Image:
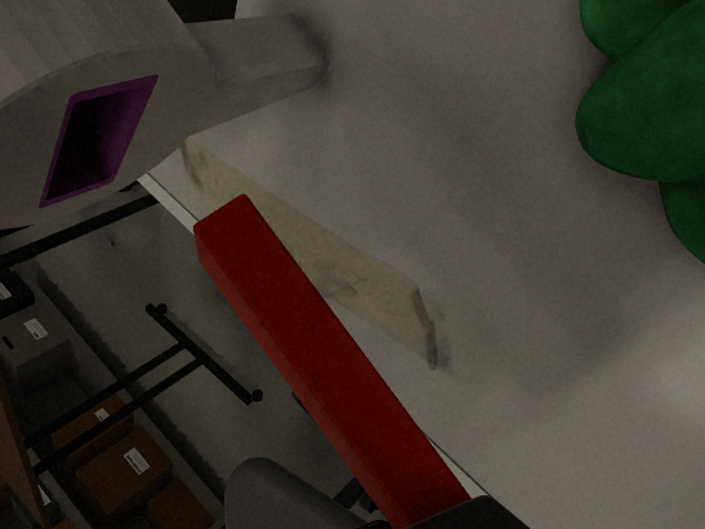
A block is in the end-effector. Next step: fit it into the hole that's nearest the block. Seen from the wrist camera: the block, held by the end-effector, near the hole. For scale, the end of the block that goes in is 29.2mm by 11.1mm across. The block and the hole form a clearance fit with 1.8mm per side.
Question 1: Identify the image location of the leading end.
(218, 228)
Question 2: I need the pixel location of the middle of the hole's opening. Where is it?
(94, 146)
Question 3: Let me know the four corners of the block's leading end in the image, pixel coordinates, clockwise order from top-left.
(189, 225), (244, 190), (240, 231), (197, 259)
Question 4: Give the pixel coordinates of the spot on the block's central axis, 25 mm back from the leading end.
(295, 333)
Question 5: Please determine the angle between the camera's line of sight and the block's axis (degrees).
78
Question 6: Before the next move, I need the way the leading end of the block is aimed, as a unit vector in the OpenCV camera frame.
[-0.60, -0.80, 0.04]
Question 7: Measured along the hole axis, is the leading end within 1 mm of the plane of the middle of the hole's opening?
no
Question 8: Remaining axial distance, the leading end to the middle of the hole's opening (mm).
27 mm
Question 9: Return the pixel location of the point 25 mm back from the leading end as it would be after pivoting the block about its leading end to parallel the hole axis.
(293, 334)
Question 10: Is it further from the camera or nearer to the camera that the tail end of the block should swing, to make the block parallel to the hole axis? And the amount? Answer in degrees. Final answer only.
1° nearer
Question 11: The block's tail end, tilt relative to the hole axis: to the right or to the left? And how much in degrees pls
1° right
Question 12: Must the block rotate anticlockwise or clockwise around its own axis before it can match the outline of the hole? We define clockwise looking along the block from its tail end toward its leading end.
clockwise
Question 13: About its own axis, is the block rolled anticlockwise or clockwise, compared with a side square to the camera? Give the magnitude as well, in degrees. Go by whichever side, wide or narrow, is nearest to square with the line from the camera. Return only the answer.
8° clockwise
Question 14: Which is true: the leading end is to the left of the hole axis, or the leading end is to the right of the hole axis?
right
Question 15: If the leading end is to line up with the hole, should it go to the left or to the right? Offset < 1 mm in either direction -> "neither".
left
